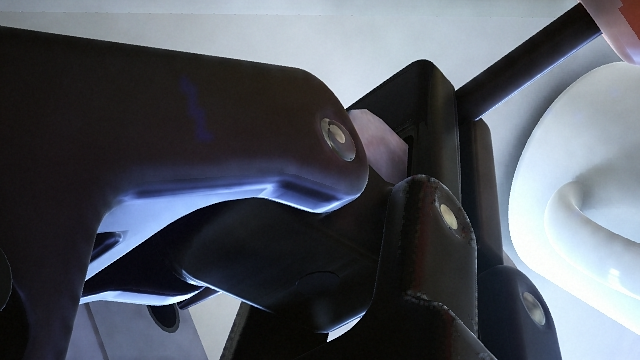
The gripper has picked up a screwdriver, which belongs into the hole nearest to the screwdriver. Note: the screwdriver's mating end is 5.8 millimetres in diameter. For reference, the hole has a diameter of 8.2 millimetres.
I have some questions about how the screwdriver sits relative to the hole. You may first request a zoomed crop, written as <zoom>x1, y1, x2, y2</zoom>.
<zoom>110, 260, 210, 360</zoom>
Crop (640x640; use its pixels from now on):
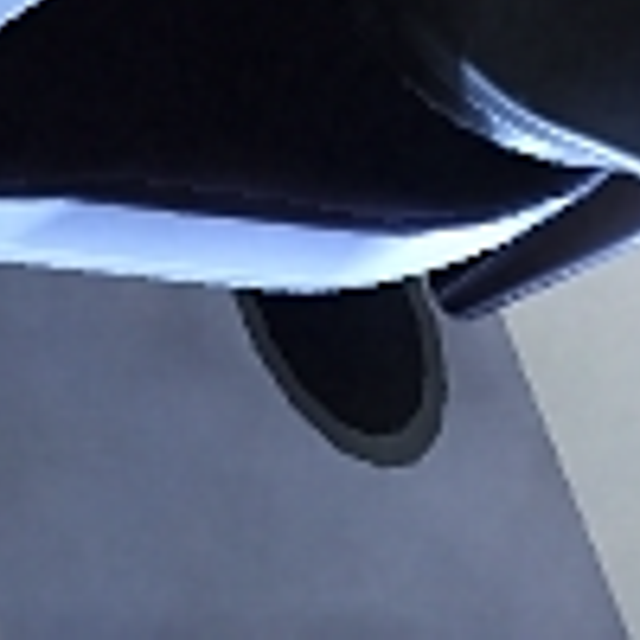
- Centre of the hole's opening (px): [336, 303]
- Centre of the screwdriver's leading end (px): [453, 292]
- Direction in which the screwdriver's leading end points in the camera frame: [-0.76, 0.55, 0.35]
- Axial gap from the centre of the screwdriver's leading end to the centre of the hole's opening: 1.5 mm
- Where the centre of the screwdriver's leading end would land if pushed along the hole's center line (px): [411, 314]

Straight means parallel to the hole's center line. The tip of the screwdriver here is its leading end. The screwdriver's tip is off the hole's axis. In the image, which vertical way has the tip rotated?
Down

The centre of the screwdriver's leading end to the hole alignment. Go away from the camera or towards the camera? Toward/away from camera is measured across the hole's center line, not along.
Towards

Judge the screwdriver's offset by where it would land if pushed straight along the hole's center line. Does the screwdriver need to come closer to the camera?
Yes.

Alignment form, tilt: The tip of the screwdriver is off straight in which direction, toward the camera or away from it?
The tip is off straight by 6° away from the camera.

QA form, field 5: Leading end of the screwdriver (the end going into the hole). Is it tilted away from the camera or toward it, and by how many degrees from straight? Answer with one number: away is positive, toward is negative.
6°
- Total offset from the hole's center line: 3.9 mm
